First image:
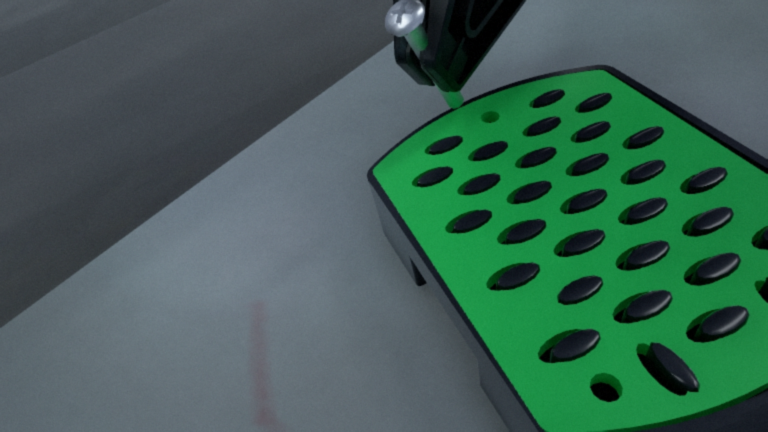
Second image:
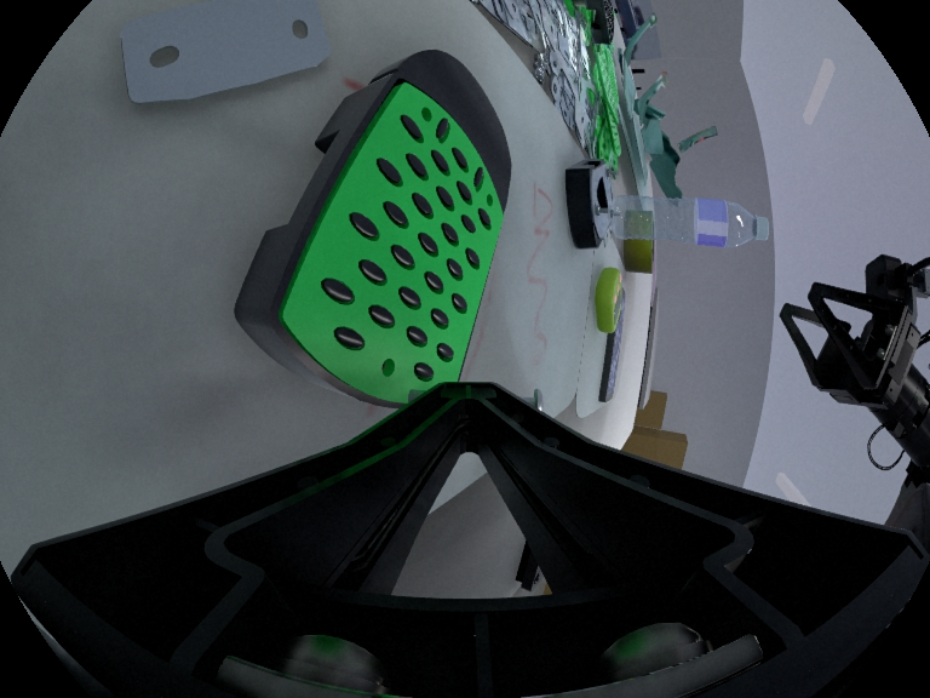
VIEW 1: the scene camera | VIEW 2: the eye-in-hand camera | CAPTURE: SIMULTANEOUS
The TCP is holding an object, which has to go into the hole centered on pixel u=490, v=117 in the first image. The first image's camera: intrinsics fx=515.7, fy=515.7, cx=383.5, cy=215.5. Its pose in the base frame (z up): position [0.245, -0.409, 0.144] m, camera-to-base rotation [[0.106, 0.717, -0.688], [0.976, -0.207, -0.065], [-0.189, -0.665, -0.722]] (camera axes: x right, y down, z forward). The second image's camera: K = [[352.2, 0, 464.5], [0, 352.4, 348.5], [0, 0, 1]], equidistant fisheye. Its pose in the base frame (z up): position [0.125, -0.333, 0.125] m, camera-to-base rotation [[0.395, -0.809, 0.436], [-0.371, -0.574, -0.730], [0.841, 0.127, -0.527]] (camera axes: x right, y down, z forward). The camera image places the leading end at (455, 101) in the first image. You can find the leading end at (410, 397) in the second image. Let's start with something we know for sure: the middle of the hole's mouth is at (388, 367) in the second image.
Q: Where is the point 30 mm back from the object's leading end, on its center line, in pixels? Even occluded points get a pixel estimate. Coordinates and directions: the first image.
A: (403, 15)
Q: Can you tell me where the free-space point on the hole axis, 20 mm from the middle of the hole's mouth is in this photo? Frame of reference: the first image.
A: (486, 37)
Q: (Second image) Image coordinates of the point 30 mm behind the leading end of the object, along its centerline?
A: (538, 405)
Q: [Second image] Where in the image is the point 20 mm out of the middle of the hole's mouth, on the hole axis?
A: (459, 383)
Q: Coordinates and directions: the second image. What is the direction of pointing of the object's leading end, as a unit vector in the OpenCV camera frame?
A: [-0.99, -0.05, 0.13]
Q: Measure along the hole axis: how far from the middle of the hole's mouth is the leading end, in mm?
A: 4.2 mm
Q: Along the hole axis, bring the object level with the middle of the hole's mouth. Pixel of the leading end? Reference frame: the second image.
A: (397, 393)
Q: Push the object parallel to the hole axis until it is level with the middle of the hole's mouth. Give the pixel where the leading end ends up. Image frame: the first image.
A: (457, 115)
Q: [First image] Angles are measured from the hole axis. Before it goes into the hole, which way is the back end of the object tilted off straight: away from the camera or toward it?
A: The back end is tilted 20.4° toward the camera.
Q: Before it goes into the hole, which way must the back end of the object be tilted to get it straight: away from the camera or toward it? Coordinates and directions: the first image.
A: The back end must be tilted 20.4° away from the camera.
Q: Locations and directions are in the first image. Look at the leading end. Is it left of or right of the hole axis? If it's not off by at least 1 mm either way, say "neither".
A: Left
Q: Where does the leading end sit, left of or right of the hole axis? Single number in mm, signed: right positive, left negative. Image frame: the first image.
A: -7.4
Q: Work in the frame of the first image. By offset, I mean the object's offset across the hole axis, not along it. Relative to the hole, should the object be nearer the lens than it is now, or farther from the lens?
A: Nearer
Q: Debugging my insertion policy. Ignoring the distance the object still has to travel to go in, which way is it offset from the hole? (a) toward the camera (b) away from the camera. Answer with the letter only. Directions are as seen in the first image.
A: b
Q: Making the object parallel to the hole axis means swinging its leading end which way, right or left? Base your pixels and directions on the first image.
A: Left
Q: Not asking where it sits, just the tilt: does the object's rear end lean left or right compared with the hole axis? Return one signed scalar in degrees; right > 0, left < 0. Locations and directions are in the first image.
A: -14.1
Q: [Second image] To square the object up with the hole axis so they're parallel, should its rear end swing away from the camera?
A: No
